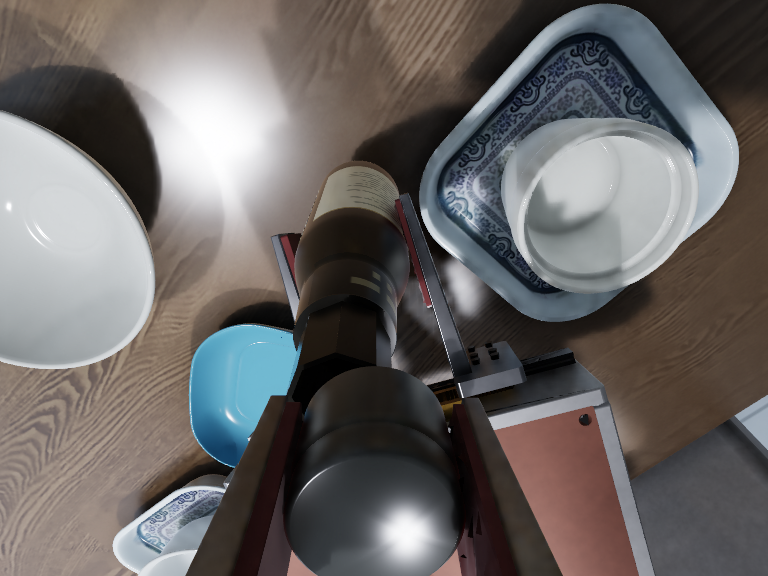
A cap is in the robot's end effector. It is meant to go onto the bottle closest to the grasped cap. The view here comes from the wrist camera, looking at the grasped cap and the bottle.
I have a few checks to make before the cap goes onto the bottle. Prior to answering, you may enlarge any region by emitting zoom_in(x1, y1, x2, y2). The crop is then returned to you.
zoom_in(210, 216, 570, 576)
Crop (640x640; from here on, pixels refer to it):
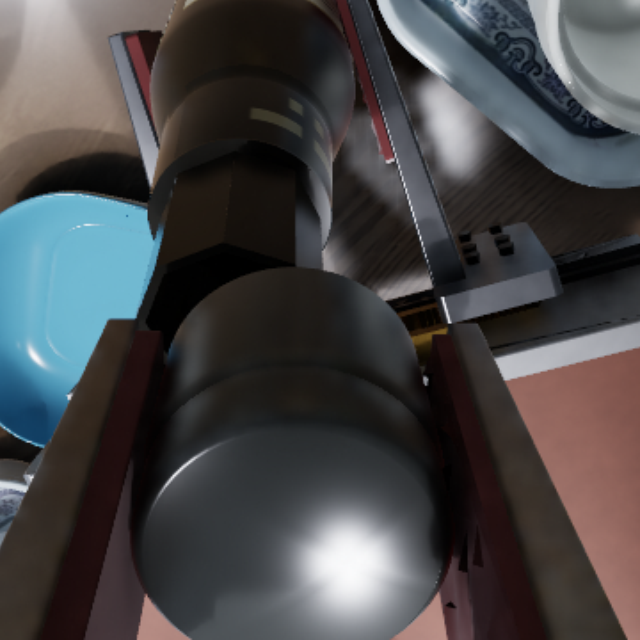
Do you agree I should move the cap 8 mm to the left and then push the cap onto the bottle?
No. Tilt the cap's rear end 11° away from the viewer, pivoting on its leading end. Then make that move, and guide it straight on.
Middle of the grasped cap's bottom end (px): (292, 382)
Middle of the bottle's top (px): (229, 320)
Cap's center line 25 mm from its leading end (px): (293, 539)
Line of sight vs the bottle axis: 41°
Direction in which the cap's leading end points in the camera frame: [-0.02, -0.29, 0.96]
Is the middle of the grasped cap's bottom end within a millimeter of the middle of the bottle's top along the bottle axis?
No
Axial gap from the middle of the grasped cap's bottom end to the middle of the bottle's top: 12 mm
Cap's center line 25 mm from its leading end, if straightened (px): (292, 575)
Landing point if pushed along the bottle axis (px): (292, 318)
